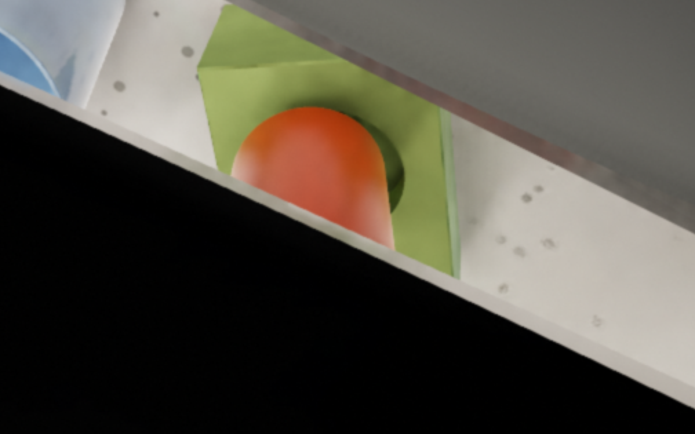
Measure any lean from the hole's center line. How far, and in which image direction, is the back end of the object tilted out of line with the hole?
9° to the right
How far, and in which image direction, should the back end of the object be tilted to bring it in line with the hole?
9° to the left
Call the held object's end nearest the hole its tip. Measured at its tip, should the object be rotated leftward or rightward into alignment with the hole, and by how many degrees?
Rightward, 9°
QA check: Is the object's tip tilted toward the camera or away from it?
The tip is tilted 12° away from the camera.
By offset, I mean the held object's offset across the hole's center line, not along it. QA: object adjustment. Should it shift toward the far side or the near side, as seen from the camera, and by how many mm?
Far side, 4 mm
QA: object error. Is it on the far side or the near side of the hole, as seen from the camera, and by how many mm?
Near side, 4 mm
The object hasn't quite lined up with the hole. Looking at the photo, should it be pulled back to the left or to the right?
It should be pulled back to the right.
